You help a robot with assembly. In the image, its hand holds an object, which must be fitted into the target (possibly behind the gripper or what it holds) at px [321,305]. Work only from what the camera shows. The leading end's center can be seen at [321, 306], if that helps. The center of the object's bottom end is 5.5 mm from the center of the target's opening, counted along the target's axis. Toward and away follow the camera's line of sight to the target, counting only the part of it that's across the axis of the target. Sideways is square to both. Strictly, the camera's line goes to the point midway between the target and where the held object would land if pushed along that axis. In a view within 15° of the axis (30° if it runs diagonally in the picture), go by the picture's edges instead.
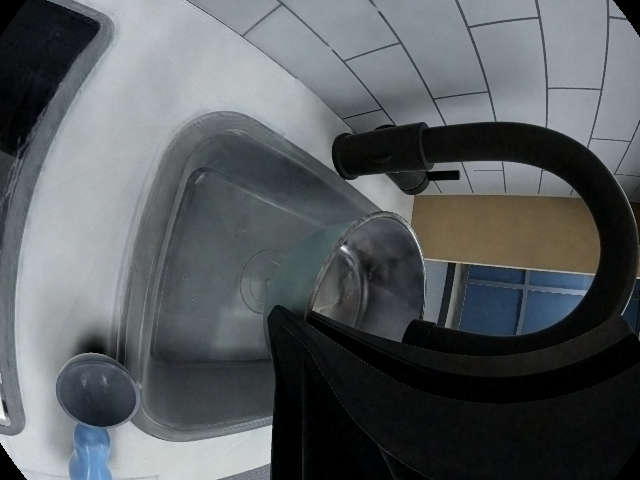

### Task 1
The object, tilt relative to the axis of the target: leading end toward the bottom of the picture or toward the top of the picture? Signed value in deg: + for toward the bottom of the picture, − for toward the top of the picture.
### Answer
0

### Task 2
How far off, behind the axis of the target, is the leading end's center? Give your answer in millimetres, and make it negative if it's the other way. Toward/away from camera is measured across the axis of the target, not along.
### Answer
-6.9

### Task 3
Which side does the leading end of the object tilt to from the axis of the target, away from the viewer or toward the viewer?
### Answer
away
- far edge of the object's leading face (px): [357, 316]
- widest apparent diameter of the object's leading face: 132 px
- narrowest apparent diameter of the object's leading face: 93 px
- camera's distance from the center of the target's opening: 18.0 cm
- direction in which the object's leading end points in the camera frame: [-0.70, -0.04, 0.71]
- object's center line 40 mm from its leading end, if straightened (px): [374, 321]
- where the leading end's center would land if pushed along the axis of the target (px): [315, 304]
